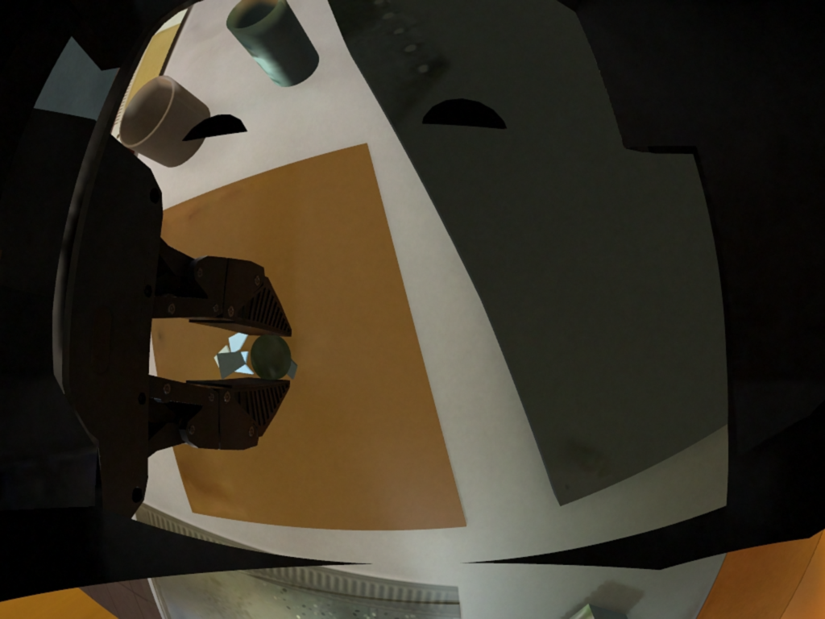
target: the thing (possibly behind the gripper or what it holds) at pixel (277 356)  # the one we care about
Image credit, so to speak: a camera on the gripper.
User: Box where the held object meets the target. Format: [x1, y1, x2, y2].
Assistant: [230, 310, 330, 410]
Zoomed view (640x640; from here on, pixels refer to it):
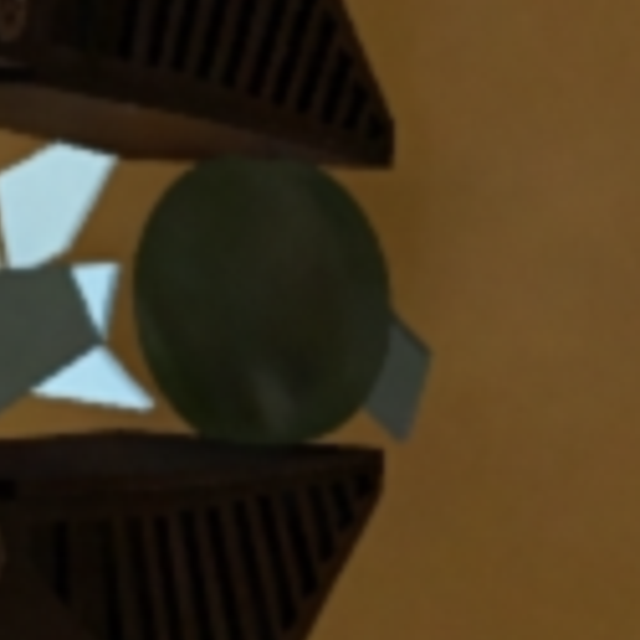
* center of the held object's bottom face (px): [281, 298]
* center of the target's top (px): [303, 295]
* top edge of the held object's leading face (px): [257, 156]
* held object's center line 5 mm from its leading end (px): [247, 303]
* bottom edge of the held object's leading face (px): [307, 441]
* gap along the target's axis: 4.9 mm
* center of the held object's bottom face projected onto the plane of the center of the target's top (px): [306, 294]
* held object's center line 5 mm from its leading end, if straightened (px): [254, 304]
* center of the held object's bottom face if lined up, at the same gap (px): [278, 300]
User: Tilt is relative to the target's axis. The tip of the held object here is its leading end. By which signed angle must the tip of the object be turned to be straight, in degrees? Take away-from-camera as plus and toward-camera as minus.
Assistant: +9.5°
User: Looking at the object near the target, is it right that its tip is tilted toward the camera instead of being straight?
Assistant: Yes
